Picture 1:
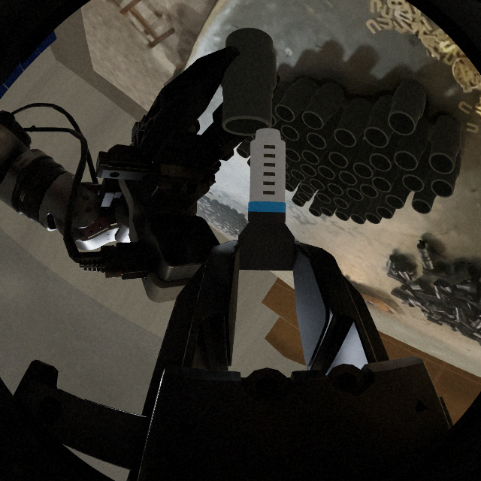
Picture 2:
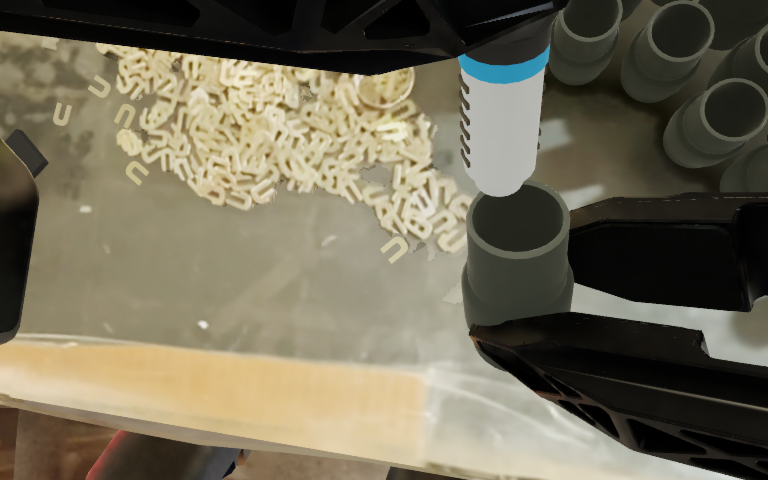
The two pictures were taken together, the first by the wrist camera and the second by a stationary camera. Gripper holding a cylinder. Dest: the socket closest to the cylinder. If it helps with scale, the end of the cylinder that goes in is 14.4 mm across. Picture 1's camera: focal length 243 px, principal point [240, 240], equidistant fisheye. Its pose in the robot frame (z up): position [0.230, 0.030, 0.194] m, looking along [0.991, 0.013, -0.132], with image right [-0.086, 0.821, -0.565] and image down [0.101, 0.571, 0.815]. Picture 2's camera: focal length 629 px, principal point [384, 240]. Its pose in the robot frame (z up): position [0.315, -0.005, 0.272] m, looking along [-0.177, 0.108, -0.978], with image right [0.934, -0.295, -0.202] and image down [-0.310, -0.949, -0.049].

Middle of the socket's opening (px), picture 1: [246, 127]
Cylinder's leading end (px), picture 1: [268, 131]
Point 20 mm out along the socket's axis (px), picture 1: [245, 172]
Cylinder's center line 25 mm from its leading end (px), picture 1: [267, 190]
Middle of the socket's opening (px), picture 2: [517, 214]
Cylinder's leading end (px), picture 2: [498, 179]
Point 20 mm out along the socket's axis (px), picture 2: [516, 143]
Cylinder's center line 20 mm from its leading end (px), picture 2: [501, 103]
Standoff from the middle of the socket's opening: 1.8 mm
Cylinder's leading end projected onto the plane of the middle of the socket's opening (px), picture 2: [499, 185]
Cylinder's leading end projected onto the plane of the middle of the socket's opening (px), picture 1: [268, 128]

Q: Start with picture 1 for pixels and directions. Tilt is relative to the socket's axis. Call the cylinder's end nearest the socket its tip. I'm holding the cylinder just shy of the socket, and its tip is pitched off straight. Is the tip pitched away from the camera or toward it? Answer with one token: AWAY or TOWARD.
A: TOWARD

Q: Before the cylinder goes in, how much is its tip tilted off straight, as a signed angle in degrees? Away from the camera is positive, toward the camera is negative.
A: -4°

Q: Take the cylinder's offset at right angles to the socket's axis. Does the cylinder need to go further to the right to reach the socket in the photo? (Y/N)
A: N

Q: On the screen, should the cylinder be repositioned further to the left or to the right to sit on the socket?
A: It should be repositioned further to the left.

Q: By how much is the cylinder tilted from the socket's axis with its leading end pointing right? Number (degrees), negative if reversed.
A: -1
